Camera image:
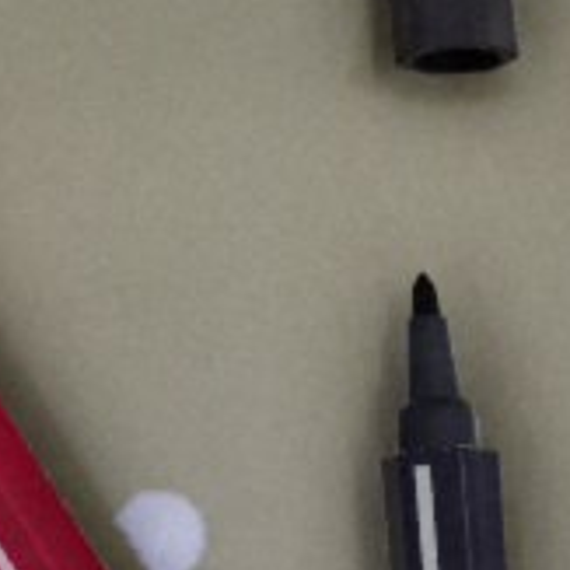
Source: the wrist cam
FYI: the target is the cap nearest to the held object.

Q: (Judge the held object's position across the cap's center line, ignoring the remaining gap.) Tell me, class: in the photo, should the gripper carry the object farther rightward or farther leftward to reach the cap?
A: It should carry it farther rightward.
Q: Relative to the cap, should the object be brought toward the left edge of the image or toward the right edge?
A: It should be brought toward the right edge.
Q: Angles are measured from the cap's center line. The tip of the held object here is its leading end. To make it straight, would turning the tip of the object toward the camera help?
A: Yes
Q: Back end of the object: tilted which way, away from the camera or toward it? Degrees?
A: Toward the camera, 8°
